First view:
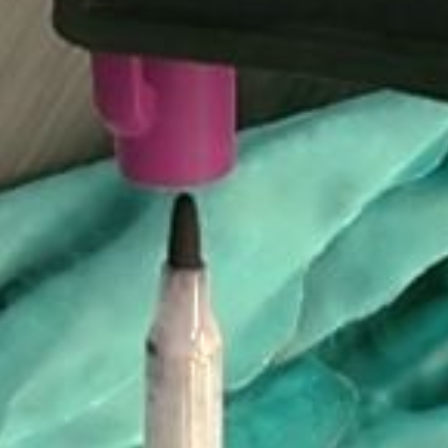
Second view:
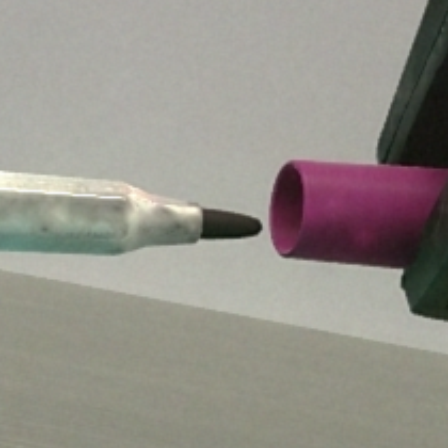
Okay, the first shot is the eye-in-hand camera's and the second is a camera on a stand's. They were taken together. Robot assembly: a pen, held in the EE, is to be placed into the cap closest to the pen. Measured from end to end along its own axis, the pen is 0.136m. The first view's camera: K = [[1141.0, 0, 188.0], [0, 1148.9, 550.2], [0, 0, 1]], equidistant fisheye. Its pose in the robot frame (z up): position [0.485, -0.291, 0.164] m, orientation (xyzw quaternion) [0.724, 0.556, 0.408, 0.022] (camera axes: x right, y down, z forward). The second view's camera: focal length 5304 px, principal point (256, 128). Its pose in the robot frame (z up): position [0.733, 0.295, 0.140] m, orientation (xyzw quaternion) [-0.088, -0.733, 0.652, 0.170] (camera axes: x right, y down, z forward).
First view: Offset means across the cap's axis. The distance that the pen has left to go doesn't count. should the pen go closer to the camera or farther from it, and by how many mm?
closer to the camera, 2.8 mm
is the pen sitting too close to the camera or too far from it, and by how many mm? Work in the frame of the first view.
too far from the camera, 2.8 mm
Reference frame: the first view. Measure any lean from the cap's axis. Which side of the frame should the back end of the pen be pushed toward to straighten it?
Right
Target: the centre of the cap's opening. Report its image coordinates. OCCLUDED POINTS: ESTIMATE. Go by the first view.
(176, 169)
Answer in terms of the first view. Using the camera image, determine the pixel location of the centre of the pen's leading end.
(185, 192)
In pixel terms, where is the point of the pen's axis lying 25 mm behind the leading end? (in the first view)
(182, 415)
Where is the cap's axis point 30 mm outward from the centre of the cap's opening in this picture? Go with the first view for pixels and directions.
(190, 441)
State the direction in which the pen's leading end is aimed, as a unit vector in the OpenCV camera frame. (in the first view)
[0.01, -0.79, -0.62]
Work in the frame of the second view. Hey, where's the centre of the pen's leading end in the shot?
(261, 227)
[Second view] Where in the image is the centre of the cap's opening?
(286, 208)
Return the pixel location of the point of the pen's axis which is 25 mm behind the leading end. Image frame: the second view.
(39, 213)
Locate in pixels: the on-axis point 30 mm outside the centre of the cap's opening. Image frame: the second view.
(25, 187)
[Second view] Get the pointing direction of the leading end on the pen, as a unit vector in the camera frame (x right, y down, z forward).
[0.95, 0.06, 0.31]
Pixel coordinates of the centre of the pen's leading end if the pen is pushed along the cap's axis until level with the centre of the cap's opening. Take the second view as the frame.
(291, 229)
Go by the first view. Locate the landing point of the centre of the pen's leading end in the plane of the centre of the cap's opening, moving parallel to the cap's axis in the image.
(183, 158)
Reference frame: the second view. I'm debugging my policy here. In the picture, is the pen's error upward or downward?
Downward
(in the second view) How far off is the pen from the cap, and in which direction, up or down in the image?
2.2 mm down
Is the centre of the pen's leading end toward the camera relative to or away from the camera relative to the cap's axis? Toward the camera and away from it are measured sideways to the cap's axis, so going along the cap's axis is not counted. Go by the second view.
toward
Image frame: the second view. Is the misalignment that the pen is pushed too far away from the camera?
No
